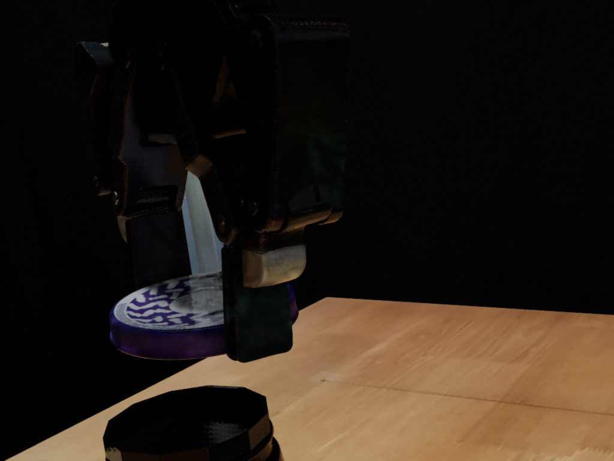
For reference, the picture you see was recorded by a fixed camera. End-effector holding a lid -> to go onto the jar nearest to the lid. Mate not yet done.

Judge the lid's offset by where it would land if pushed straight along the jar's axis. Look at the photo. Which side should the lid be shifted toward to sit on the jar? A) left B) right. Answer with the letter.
A
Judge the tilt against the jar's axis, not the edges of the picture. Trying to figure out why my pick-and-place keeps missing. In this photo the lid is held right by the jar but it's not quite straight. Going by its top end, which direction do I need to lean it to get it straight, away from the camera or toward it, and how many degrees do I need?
Away from the camera, 4°
